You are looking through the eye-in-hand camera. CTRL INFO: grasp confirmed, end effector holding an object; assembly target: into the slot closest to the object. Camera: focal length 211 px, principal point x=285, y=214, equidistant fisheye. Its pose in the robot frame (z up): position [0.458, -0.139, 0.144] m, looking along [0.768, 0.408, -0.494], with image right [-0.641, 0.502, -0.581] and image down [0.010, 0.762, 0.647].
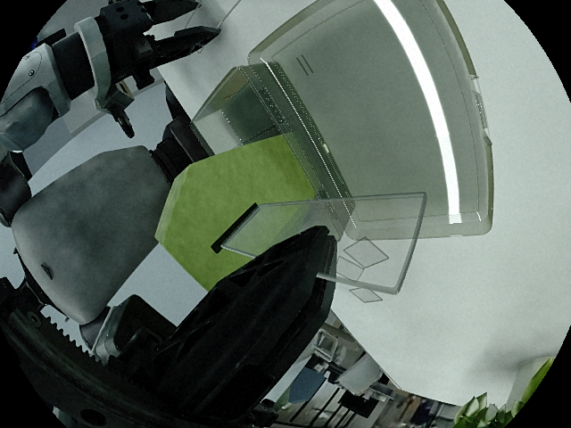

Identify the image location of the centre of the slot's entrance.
x=236, y=227
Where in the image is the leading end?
x=241, y=224
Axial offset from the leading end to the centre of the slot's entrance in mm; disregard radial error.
3.0 mm
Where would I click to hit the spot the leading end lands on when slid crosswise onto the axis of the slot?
x=238, y=227
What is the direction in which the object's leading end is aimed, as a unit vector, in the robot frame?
[1.00, 0.01, -0.01]
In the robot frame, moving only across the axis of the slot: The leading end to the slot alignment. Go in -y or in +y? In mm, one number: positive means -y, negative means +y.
0.1
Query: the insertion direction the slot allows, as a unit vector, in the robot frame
[1.00, 0.00, 0.00]
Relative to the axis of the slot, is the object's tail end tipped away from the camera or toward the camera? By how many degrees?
1° toward
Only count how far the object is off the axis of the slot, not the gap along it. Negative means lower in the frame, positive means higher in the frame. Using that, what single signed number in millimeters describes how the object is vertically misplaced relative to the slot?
+1.7 mm
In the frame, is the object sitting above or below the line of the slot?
Above
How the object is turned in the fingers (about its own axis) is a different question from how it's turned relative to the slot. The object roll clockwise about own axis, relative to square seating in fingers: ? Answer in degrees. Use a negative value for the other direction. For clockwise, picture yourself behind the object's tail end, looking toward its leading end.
-1
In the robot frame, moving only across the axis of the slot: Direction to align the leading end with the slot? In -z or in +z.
+z
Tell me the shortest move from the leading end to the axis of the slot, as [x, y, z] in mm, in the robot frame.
[0.0, -0.1, 2.5]
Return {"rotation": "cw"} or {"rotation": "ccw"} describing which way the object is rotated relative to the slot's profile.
{"rotation": "ccw"}
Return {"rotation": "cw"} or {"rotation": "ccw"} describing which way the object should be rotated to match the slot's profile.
{"rotation": "cw"}
